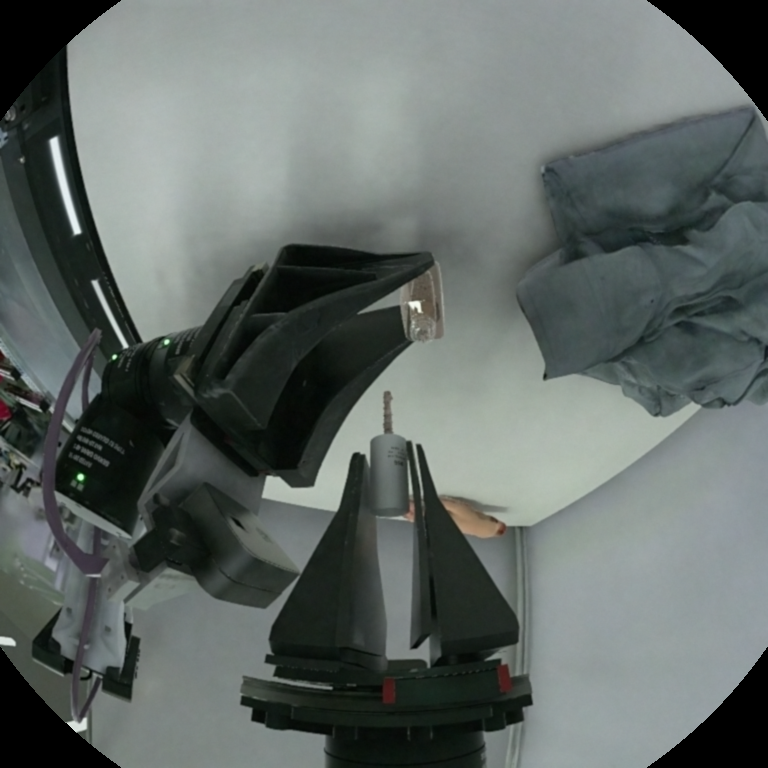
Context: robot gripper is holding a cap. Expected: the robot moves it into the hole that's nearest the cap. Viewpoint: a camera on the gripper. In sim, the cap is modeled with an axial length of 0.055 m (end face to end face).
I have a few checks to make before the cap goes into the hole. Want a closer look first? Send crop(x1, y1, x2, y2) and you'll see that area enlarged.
crop(280, 300, 460, 480)
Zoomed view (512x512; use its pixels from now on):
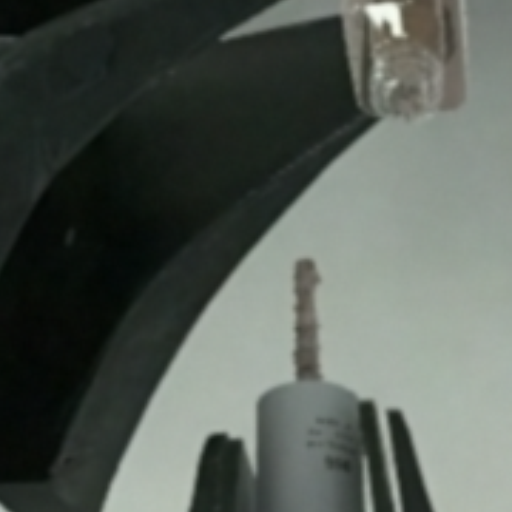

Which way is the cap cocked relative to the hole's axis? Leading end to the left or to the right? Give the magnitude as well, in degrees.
5° left

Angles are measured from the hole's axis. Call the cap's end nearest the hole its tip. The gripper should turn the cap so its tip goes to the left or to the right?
So the tip goes to the right.

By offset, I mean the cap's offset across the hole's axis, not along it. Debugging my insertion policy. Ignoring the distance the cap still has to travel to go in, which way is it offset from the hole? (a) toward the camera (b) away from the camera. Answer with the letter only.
b

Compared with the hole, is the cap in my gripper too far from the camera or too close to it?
It's too far from the camera.

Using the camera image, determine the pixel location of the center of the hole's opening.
(406, 102)

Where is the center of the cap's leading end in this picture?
(305, 260)

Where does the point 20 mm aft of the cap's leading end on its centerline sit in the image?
(308, 372)

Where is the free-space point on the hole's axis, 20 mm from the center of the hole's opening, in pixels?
(406, 195)

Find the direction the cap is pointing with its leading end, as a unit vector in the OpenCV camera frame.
[-0.01, -0.79, 0.62]

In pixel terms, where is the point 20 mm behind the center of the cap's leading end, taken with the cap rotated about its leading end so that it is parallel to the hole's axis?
(294, 370)

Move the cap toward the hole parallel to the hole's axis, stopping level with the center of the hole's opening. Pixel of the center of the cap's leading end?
(315, 163)

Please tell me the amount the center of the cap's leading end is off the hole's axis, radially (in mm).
21
